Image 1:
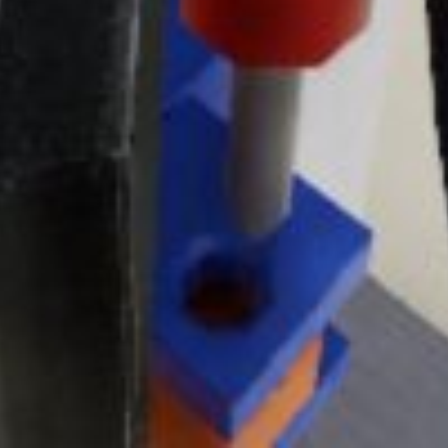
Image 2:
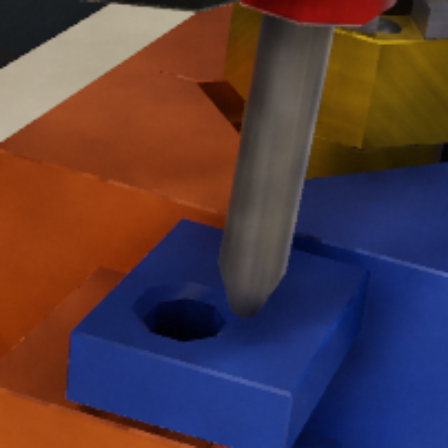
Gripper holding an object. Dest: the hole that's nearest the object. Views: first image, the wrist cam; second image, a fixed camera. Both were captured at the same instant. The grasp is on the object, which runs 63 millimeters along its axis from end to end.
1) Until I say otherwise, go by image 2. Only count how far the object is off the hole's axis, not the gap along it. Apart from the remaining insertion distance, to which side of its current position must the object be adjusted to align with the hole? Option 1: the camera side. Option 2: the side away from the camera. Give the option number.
2

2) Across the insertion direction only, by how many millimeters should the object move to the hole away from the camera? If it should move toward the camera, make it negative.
+1.3 mm

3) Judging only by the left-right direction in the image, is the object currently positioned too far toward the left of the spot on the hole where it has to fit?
No

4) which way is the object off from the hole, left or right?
right

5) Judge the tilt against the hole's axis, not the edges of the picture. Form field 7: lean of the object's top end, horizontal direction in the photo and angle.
Right, 3°

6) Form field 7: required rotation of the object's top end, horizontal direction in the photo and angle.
Left, 3°
